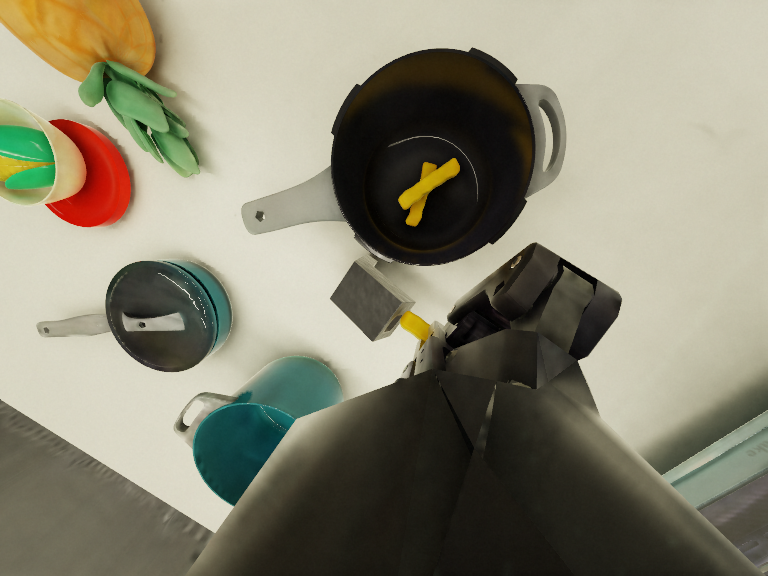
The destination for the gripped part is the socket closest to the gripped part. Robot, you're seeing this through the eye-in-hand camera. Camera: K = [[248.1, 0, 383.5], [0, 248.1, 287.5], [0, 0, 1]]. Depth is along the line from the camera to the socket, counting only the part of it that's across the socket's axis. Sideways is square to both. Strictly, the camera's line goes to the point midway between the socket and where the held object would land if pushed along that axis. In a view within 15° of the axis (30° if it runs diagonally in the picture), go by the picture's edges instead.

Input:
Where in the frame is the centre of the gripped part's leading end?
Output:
(402, 315)

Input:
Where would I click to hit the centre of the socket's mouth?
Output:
(393, 323)

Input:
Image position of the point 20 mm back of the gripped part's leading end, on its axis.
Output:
(425, 333)

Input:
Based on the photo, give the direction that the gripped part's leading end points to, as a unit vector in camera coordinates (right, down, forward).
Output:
[-0.76, -0.59, 0.27]

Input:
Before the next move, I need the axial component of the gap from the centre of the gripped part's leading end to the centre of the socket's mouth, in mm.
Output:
2.5 mm

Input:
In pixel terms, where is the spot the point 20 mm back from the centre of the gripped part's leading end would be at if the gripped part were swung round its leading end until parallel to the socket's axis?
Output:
(423, 334)

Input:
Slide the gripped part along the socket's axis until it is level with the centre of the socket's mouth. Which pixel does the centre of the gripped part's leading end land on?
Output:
(399, 313)

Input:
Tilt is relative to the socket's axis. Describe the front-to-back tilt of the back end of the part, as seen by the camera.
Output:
Leaning away from the camera

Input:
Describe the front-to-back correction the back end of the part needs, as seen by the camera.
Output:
Leaning toward the camera

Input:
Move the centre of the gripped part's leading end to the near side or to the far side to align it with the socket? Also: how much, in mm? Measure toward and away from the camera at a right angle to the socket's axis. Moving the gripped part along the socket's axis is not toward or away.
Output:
Unclear from this view: somewhere between 1.0 mm to the far side and 14.0 mm to the far side. A closer look or another angle would help.

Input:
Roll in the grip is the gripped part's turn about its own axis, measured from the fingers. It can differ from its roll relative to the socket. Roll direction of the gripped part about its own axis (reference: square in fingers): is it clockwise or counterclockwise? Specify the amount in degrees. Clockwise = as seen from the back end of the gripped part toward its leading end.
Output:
Clockwise, 25°

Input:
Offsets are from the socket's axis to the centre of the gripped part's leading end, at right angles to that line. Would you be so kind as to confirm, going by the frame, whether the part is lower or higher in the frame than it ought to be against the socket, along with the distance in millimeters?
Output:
Higher, 8.6 mm

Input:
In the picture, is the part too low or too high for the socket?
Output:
It's too high in the picture.

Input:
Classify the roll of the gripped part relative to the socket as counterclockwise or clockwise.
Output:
Clockwise

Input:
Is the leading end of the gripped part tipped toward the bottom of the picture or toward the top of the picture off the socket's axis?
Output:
Down

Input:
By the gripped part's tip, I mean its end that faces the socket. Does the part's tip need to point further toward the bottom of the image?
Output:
No
